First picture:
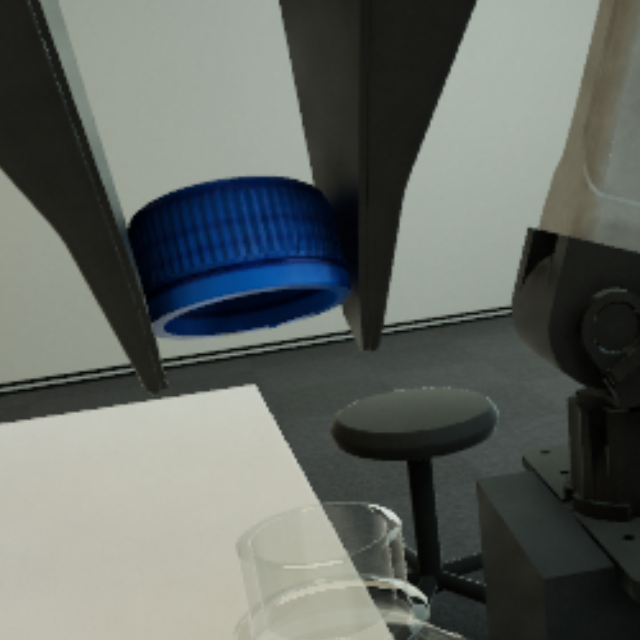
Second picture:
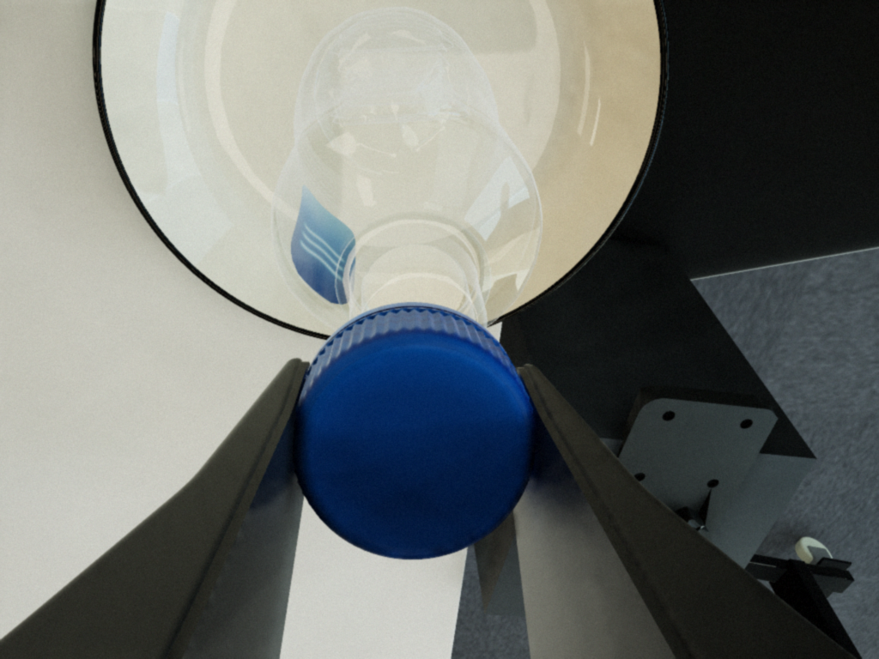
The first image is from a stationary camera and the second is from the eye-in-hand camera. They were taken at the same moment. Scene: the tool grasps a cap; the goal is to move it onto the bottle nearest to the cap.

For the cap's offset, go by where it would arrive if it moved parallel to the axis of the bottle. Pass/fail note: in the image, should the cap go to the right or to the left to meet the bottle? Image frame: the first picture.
To the right

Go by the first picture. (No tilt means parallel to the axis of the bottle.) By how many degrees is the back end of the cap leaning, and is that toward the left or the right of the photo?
4°, toward the left.

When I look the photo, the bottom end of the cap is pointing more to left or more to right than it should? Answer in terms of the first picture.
right

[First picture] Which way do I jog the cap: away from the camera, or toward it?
toward

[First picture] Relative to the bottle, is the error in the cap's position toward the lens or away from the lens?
Away from the lens

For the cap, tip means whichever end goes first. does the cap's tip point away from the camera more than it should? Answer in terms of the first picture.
no
